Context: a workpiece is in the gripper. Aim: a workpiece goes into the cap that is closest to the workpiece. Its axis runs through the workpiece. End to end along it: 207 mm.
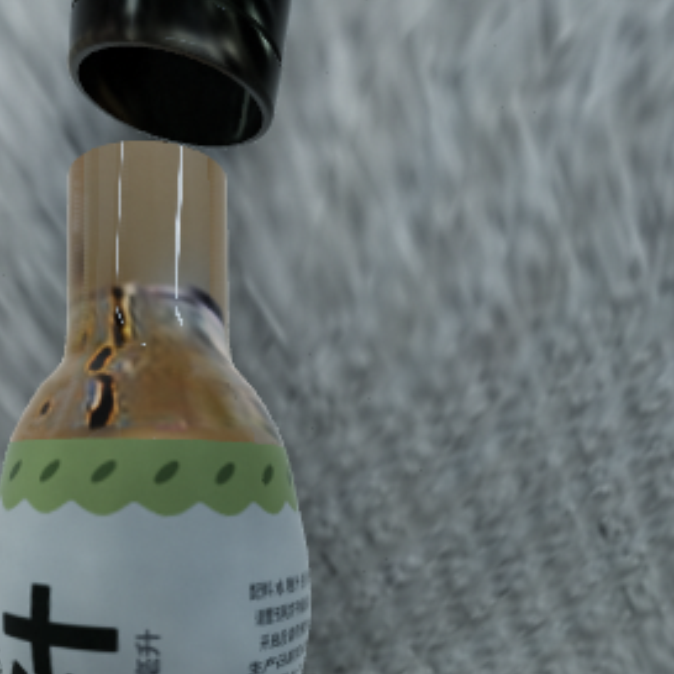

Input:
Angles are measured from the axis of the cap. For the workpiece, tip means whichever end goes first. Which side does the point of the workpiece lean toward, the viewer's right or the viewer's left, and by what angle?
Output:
The viewer's left, 9°

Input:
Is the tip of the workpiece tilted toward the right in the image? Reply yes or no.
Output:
no

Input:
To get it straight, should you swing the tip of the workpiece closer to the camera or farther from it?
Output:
closer

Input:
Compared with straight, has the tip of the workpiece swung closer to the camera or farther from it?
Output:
farther

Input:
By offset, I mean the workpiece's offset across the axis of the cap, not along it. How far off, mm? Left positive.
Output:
2.3 mm

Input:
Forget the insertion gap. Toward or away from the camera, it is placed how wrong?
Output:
Too far away from the camera
